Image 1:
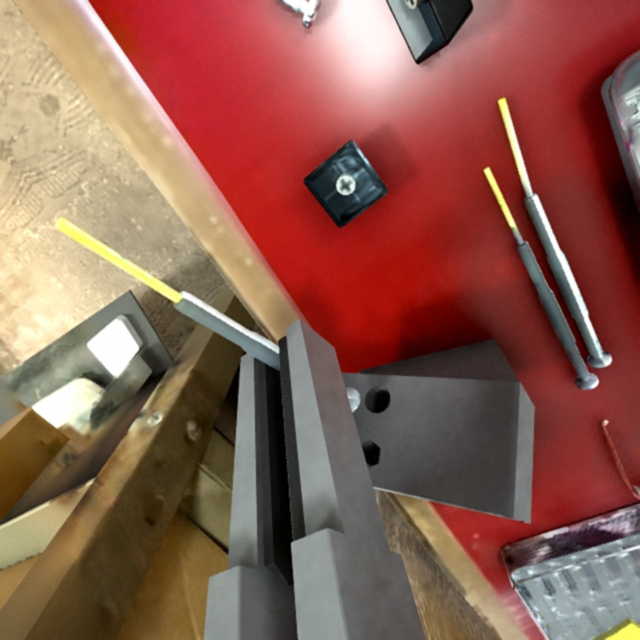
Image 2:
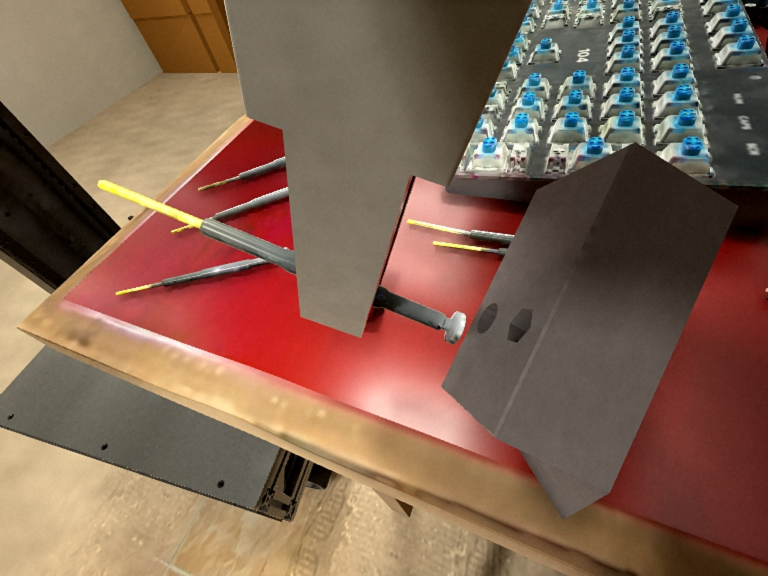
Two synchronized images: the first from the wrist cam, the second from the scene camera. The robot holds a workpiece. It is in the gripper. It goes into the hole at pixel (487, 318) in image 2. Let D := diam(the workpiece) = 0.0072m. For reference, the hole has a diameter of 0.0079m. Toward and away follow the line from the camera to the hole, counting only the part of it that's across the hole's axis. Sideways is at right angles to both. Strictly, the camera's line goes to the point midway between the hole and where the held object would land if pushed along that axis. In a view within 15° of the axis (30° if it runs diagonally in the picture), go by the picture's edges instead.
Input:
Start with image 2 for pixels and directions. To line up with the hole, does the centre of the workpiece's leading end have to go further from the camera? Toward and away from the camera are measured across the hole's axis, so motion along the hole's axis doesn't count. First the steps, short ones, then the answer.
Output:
Image 2: leading end at [459, 329], hole at [487, 318]
Image 1: leading end at [350, 401], hole at [377, 399]
Let g be the gap along the axis, d the offset away from image 2's camera, and s the offset downward in image 2
s ≈ 5.0 mm
In image 2 it looks 3.8 mm out along the axis: 0.92 g + 0.39 d - 0.01 s = 3.8
In image 1 it looks 4.4 mm across the axis (down is positive): -0.94 d + 0.33 s = 4.4
Solving: g = 5.4 mm, d = -2.9 mm
=> yes
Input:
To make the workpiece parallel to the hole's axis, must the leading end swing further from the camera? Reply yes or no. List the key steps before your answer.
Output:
If it were straight, the workpiece would be seen about 70° from end-on
It's seen about 73° from end-on
Its back end leans 73 - 70 = 3° further from the camera, so its leading end points nearer to the camera
=> yes
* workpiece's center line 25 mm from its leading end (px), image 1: [293, 366]
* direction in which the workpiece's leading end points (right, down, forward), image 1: [0.58, 0.45, 0.67]
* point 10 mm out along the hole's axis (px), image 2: [449, 298]
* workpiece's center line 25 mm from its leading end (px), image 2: [352, 286]
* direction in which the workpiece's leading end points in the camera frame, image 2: [0.92, 0.38, 0.07]
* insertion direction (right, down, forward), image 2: [0.88, 0.45, 0.12]
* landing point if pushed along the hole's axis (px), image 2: [481, 340]
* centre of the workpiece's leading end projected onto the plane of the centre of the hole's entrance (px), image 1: [359, 406]
